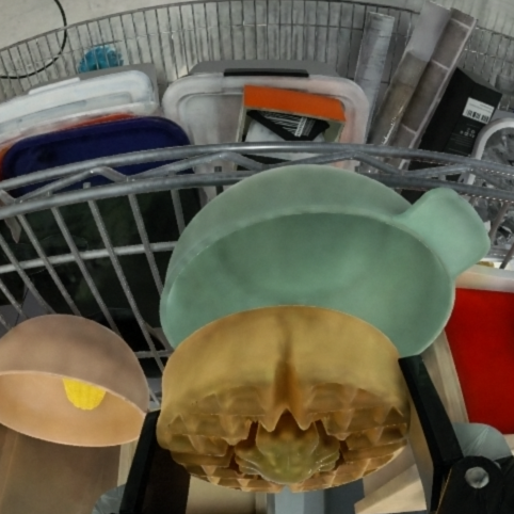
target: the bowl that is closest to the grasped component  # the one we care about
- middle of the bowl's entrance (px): (309, 325)
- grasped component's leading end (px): (283, 387)
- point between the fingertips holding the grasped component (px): (283, 391)
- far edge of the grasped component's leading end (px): (291, 441)
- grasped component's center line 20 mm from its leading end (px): (286, 445)
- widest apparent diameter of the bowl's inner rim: 283 px
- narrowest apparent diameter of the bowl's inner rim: 173 px
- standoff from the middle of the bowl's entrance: 0.0370 m
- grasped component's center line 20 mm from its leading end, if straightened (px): (287, 449)
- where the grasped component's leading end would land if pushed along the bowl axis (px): (277, 295)

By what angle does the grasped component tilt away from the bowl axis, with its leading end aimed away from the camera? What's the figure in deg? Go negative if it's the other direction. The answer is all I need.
9

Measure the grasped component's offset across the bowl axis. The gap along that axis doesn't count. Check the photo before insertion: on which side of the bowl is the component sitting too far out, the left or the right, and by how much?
The left, 10.9 mm

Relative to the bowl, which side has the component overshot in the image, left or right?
Left

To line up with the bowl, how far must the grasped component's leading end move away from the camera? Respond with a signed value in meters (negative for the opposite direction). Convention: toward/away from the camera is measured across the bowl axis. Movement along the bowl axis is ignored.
0.0211

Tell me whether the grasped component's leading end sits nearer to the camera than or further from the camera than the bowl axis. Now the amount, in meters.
0.0211 m nearer
